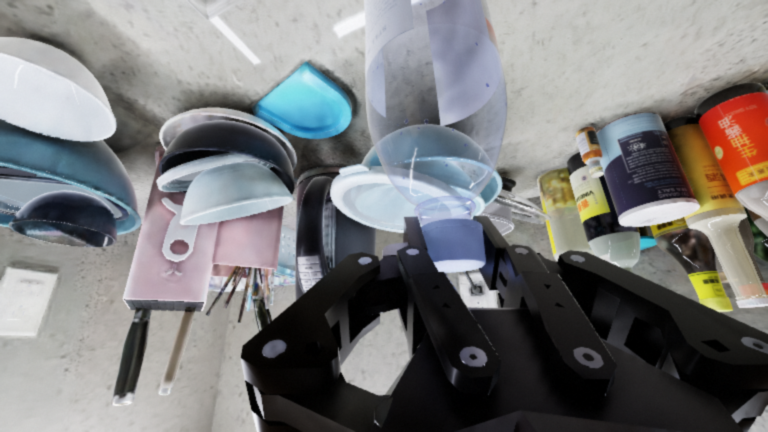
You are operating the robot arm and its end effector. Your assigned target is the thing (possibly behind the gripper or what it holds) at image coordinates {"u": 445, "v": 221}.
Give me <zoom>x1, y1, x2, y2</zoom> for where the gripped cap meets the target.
<zoom>380, 170, 500, 290</zoom>
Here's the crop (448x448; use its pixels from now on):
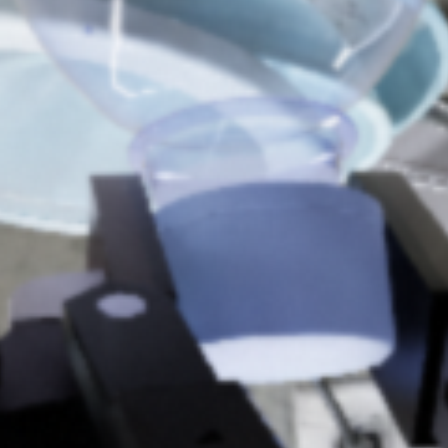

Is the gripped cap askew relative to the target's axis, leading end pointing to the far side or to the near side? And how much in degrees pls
1° to the near side

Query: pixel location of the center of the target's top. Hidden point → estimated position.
[244, 190]

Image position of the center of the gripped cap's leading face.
[261, 220]

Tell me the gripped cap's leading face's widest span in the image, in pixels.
236

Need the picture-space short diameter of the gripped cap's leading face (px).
72

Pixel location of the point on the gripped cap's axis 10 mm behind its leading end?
[268, 295]

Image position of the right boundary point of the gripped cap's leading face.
[382, 211]

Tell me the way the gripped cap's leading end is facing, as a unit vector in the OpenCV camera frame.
[-0.01, -0.93, 0.35]

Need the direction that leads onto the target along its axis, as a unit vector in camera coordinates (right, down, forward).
[-0.02, -0.92, 0.38]

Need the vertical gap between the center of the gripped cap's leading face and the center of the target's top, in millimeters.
5.1

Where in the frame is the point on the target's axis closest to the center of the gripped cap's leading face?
[248, 226]

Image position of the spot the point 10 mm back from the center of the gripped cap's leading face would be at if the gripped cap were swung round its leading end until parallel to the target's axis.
[269, 294]

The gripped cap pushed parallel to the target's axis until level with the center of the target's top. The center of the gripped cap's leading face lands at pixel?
[257, 184]
